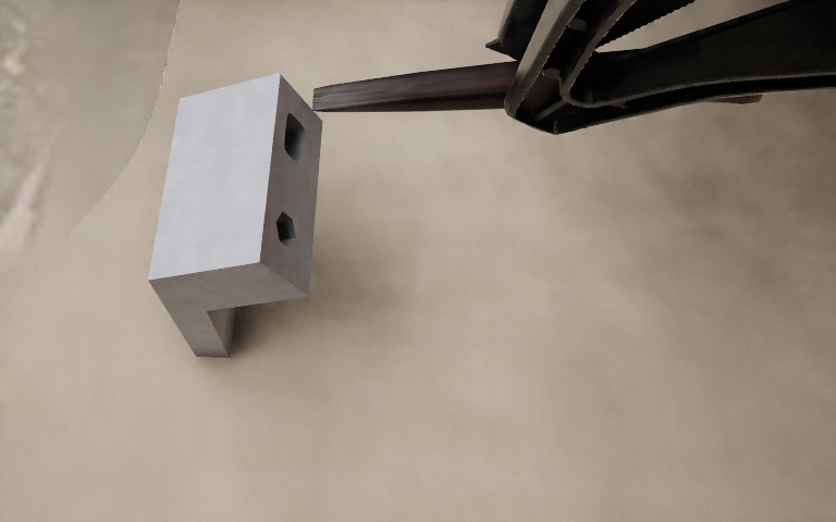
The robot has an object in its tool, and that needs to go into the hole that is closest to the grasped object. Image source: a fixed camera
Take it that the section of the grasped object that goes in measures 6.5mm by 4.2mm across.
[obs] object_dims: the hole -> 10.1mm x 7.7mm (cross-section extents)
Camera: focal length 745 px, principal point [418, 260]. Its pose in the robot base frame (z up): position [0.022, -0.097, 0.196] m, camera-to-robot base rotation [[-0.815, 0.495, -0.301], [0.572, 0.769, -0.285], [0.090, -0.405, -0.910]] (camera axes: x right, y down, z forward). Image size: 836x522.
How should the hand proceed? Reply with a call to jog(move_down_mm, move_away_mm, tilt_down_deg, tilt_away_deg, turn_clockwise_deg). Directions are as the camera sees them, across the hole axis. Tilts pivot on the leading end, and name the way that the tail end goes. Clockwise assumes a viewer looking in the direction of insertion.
jog(7.1, -0.2, -9, -11, 6)
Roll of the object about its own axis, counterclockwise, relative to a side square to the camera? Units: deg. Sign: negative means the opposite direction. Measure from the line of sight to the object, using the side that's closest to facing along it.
-31
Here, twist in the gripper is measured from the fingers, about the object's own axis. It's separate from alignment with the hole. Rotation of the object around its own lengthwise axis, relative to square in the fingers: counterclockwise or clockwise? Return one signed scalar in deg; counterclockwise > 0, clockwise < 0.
5
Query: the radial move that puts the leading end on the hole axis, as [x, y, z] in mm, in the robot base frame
[1.7, 5.7, -3.8]
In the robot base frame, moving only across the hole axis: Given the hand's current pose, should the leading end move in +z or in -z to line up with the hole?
-z
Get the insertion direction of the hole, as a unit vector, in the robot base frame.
[0.72, -0.52, -0.46]
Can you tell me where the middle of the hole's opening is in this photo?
[295, 139]
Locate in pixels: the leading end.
[313, 99]
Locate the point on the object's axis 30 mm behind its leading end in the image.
[455, 89]
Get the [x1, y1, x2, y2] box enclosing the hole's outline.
[283, 109, 305, 168]
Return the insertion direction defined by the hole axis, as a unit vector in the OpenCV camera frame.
[-0.93, 0.14, 0.35]
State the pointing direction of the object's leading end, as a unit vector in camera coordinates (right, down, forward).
[-0.99, 0.04, 0.14]
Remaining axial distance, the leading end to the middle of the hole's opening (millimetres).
6.4 mm
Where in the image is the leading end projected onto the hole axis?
[321, 133]
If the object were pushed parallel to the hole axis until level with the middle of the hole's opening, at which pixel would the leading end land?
[286, 106]
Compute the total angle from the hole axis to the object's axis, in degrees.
14 degrees
